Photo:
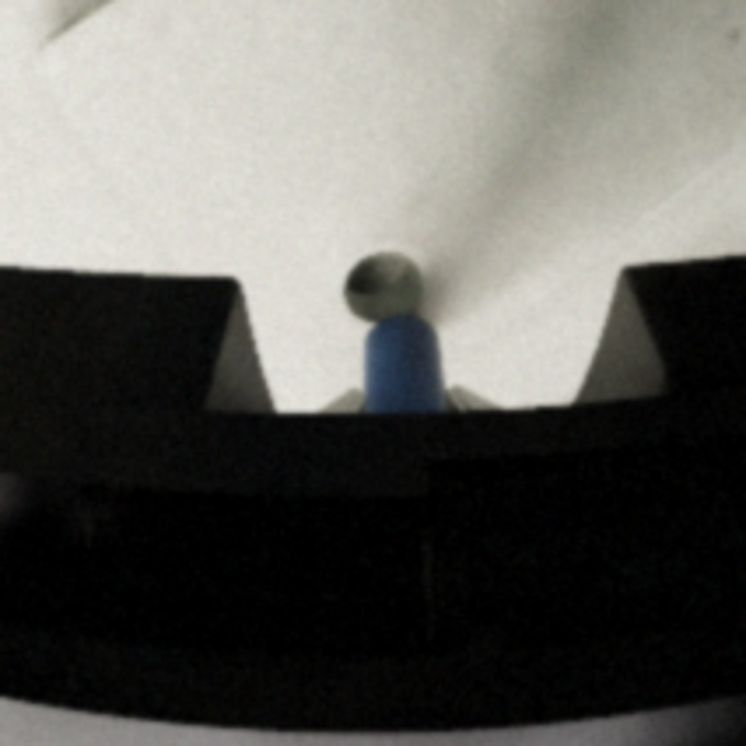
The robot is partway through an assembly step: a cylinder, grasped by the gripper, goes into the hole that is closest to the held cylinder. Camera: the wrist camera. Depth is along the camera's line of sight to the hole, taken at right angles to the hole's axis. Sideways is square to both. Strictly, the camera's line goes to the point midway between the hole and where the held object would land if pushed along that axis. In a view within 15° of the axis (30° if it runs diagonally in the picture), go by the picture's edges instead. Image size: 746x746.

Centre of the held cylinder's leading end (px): [402, 345]
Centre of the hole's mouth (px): [384, 288]
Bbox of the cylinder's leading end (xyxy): [364, 312, 440, 376]
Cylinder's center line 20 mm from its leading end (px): [404, 398]
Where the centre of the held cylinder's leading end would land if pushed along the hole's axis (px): [393, 327]
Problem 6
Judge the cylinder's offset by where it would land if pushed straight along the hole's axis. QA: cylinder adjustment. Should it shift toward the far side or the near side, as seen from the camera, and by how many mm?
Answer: Near side, 10 mm
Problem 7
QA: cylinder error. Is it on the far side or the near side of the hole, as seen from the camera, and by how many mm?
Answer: Far side, 10 mm
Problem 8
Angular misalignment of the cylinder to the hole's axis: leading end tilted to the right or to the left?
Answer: Right
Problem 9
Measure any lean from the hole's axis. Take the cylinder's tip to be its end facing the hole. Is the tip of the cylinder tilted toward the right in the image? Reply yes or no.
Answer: yes
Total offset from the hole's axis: 10 mm
